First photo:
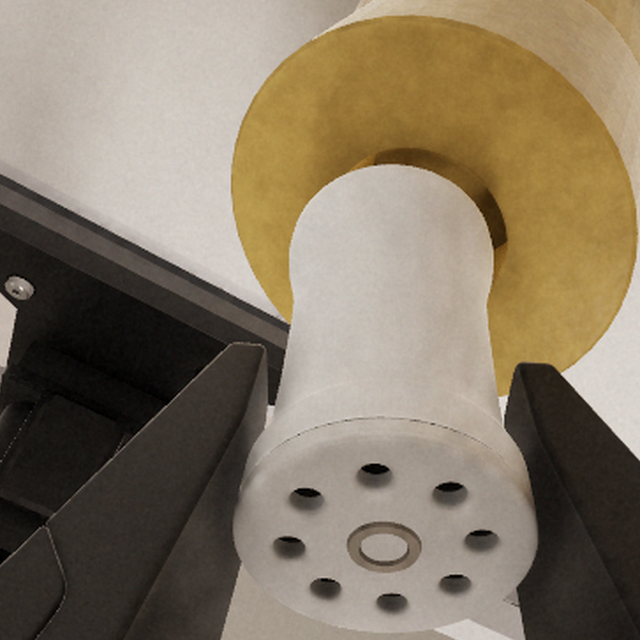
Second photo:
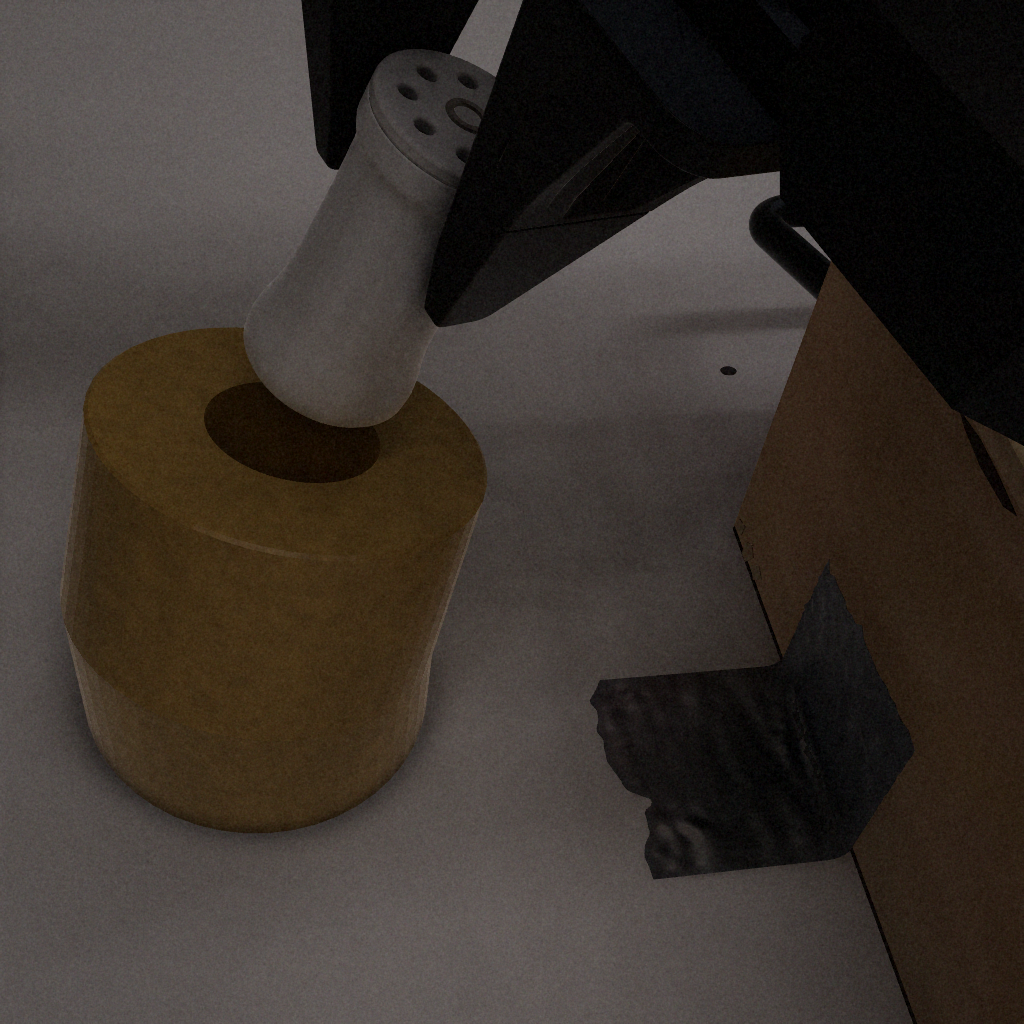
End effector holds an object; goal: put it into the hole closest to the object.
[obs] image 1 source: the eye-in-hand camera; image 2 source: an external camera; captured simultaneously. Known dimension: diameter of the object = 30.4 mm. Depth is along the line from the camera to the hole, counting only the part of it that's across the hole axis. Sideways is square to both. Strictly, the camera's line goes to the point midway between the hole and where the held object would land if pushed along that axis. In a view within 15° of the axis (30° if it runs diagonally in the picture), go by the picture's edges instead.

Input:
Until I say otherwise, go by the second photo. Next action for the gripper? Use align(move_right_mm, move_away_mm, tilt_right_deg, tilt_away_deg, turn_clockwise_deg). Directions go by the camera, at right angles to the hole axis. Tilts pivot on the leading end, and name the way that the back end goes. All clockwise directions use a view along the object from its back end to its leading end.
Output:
align(-2.6, -2.7, -12, 14, 0)
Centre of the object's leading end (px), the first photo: (391, 252)
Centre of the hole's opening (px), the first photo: (415, 236)
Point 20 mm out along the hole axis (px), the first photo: (375, 296)
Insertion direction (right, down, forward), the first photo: [0.36, -0.54, 0.76]
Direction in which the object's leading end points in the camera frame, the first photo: [0.05, -0.59, 0.81]
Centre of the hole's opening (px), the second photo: (293, 430)
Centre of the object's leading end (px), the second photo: (325, 363)
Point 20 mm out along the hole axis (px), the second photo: (316, 331)
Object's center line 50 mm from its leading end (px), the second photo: (451, 144)
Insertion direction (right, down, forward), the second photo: [-0.27, 0.79, 0.55]
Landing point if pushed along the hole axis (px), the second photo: (310, 425)
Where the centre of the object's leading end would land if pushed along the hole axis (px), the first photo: (416, 215)
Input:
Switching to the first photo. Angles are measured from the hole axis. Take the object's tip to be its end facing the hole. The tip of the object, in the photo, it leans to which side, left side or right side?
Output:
left
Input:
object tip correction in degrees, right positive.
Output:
16
